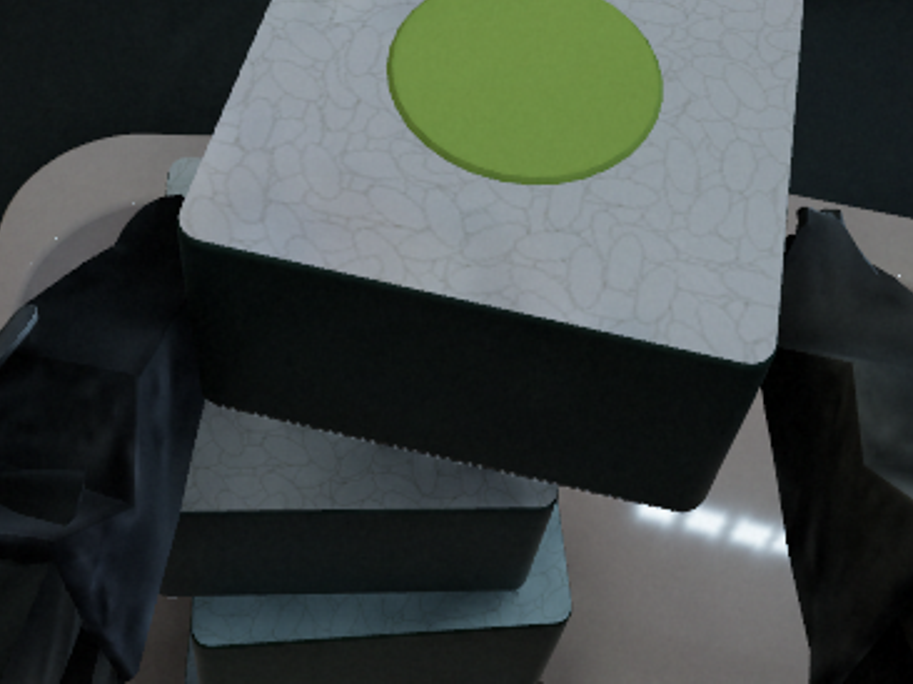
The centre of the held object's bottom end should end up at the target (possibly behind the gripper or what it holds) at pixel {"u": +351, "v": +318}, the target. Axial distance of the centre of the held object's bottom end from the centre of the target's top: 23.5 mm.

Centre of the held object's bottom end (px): (495, 249)
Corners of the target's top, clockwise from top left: (167, 152), (532, 160), (564, 509), (127, 513)
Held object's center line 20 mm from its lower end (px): (523, 83)
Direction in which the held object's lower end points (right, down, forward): [-0.09, 0.65, 0.76]
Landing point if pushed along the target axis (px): (465, 387)
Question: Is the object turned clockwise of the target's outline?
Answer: Yes.
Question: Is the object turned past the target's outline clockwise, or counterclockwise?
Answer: clockwise
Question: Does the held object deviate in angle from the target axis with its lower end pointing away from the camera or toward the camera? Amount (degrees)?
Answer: Toward, 1°
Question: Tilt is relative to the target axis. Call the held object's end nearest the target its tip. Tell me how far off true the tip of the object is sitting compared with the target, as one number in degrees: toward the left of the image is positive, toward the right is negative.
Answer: -2°
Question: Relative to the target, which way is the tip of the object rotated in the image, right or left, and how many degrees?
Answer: Right, 2 degrees
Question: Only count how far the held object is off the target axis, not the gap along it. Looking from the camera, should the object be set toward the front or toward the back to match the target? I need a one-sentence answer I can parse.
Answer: It should be set toward the back.
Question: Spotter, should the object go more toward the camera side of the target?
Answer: No
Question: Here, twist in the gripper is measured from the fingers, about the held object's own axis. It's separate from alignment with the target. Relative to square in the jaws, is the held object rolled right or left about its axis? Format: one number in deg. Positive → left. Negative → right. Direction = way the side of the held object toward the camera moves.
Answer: 11
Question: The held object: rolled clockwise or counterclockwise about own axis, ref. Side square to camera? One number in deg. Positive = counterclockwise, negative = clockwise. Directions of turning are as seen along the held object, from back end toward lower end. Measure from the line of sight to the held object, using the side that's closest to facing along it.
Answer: -3
